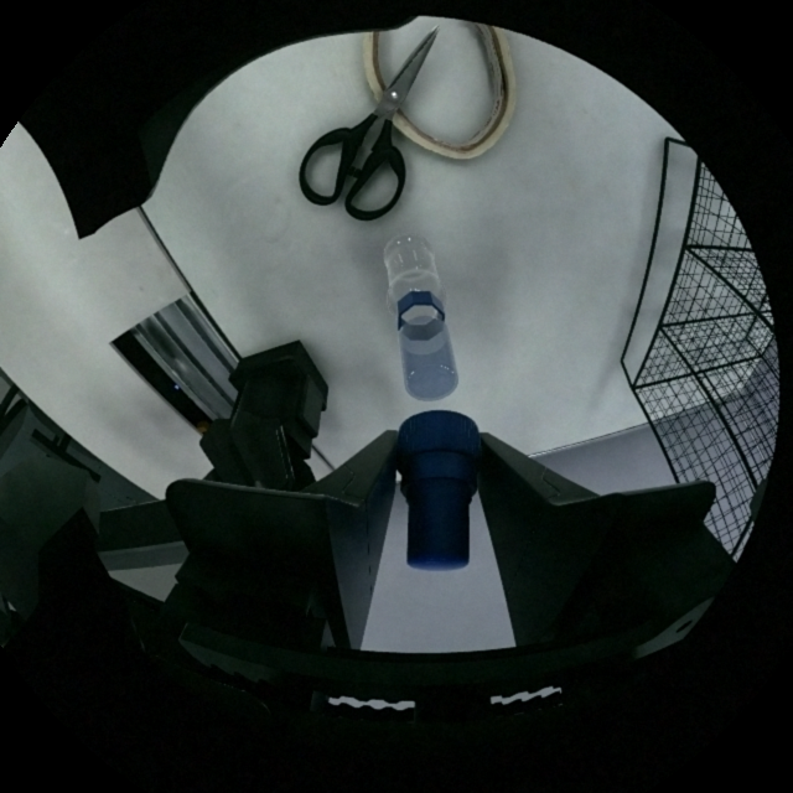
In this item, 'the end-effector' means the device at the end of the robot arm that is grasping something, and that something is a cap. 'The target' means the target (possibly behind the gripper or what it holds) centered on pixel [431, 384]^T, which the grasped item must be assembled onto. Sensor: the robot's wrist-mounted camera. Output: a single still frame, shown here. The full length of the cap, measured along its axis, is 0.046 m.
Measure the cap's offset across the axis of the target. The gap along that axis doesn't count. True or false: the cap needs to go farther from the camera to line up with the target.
False
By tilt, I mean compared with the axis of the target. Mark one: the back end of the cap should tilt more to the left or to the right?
right
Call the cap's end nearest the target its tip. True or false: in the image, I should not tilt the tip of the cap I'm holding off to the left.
False
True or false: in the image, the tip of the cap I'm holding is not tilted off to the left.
True
